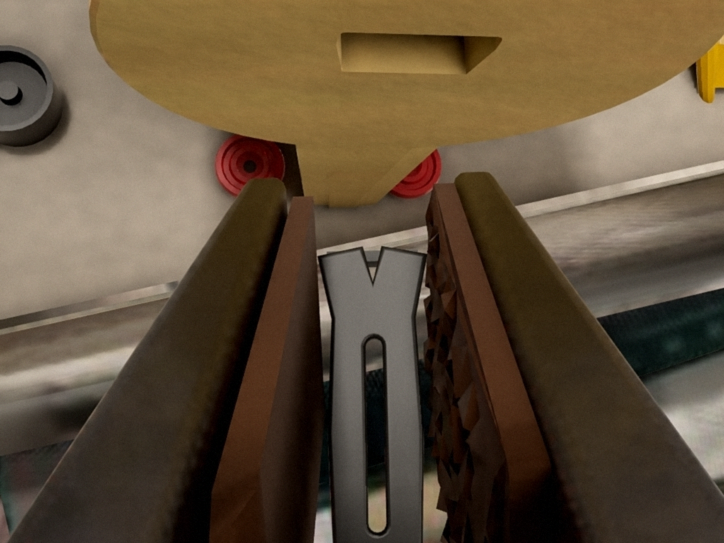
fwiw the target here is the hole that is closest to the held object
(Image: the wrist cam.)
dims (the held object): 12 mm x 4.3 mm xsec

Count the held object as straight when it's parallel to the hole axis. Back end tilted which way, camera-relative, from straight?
Toward the camera.
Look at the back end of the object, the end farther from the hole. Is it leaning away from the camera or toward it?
Toward it
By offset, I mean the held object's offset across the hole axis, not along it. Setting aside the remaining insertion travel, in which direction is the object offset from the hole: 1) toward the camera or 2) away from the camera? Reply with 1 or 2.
2
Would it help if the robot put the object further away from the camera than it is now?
No
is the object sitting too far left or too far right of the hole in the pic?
too far left
